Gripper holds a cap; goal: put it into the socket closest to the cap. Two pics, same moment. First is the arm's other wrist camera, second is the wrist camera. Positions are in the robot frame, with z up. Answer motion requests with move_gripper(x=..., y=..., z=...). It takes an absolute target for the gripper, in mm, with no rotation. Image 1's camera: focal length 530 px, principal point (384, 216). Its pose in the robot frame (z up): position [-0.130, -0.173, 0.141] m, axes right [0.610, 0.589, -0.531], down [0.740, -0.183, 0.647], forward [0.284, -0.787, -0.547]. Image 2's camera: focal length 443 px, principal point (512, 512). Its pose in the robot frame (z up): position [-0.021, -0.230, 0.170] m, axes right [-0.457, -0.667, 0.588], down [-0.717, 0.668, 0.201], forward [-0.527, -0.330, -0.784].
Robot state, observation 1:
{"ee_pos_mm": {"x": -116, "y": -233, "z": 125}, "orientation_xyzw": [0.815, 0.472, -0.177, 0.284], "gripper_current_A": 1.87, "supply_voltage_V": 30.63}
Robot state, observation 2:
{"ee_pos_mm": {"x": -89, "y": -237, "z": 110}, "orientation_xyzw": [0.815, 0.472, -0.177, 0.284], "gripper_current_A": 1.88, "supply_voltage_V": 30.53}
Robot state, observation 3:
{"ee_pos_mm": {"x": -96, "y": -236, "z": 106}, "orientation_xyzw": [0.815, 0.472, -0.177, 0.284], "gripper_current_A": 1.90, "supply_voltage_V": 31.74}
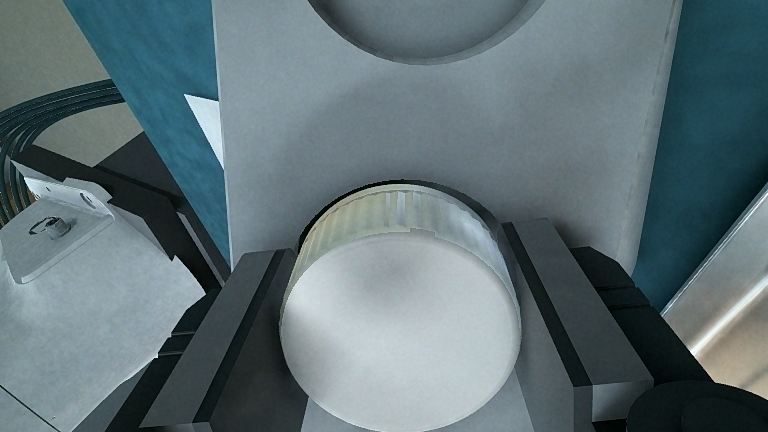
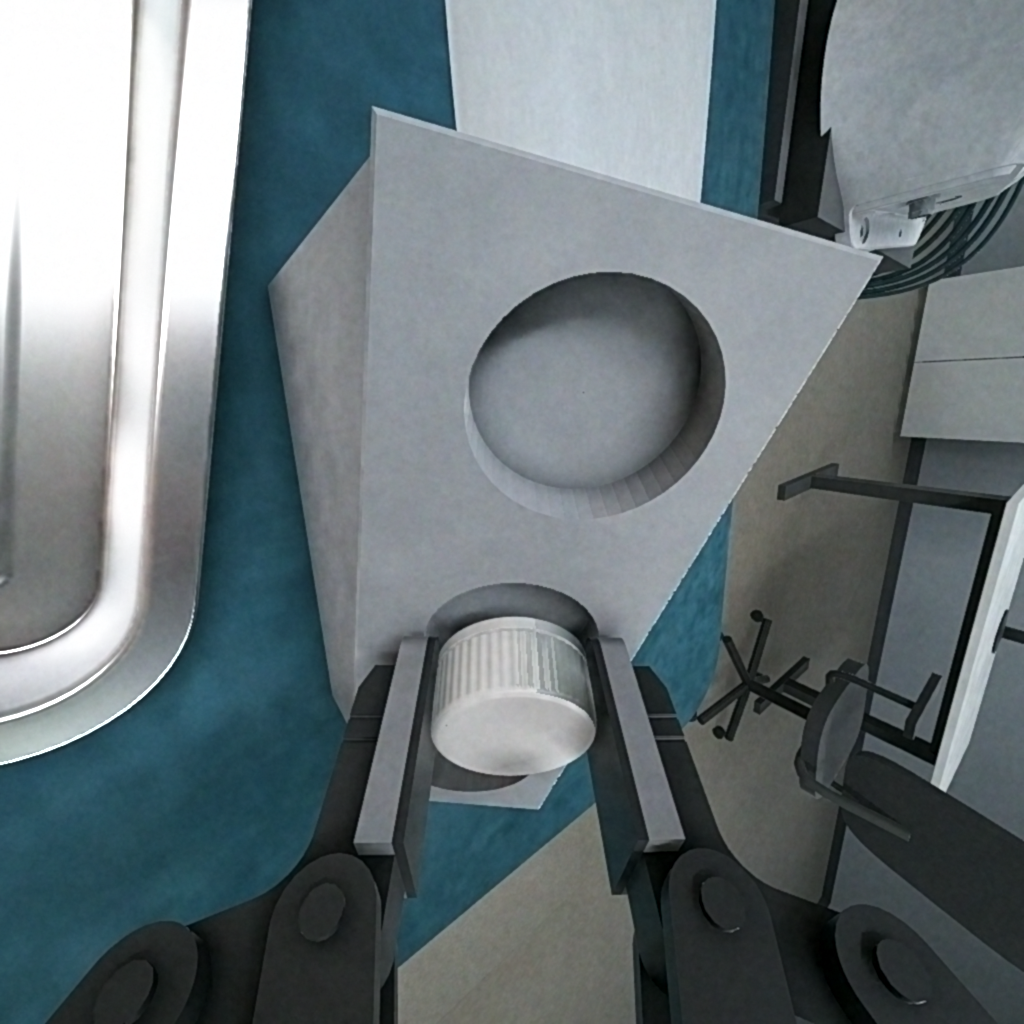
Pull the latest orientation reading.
[0.815, 0.472, -0.177, 0.284]

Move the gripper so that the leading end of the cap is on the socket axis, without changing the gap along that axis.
move_gripper(x=-93, y=-237, z=107)
